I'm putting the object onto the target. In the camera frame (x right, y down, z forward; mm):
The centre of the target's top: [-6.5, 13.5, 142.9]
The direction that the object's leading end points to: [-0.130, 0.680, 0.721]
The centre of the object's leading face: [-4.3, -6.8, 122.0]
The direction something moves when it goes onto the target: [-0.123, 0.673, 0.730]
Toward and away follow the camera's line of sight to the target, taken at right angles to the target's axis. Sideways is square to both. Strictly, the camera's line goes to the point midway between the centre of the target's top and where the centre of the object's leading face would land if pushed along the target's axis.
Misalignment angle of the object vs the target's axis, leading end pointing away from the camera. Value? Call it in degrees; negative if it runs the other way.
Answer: -1
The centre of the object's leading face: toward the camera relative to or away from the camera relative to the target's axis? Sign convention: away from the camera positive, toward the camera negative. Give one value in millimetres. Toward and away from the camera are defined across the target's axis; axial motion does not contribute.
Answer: 1
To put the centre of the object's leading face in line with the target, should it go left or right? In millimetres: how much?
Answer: right, 1 mm
